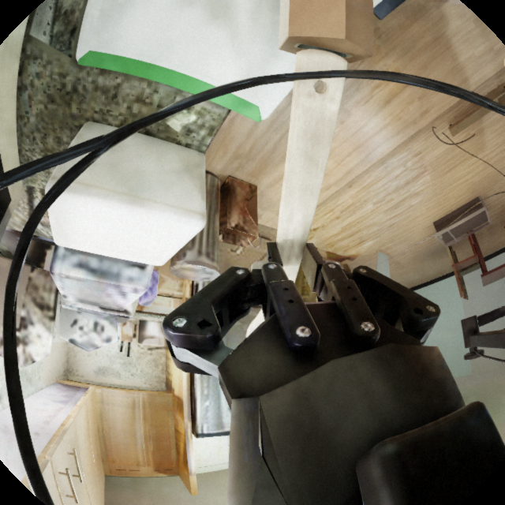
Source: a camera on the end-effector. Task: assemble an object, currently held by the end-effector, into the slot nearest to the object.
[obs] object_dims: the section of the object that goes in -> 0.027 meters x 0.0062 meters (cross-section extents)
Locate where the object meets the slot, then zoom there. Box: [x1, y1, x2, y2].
[170, 0, 430, 260]
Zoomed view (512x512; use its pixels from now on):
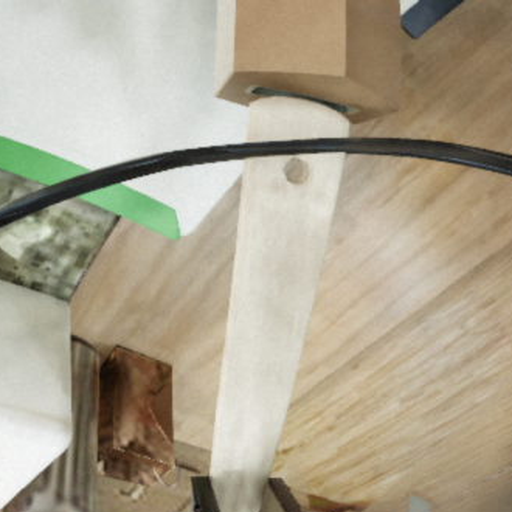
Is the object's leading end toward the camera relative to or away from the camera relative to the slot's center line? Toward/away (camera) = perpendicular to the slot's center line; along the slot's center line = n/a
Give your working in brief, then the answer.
Leading end at [303, 99], slot at [303, 99]
Gap along the axis ≈ 2.0 mm
Pushed straight in, it lands at [303, 93]
Its miss has a component of 5.9 px toward the camera
Scale that way ≈ 1.04 px/mm
Offset = 5.9 / 1.04 = 5.7 mm
Answer: Toward
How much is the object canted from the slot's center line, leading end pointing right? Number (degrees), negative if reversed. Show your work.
Leading end at [303, 99]
50 mm back along its center line: [280, 268]
If it were straight, that would be at [289, 272]
The difference has a component of 9.1 px left
At about 3.61 px/mm, that's 9.1 / 3.61 = 2.5 mm
Its back end leans asin(2.5 / 50) = 3° that way, so its leading end points right
Answer: 3
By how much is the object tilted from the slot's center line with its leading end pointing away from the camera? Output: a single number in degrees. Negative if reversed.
-7
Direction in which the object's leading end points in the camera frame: [0.05, -0.74, -0.67]
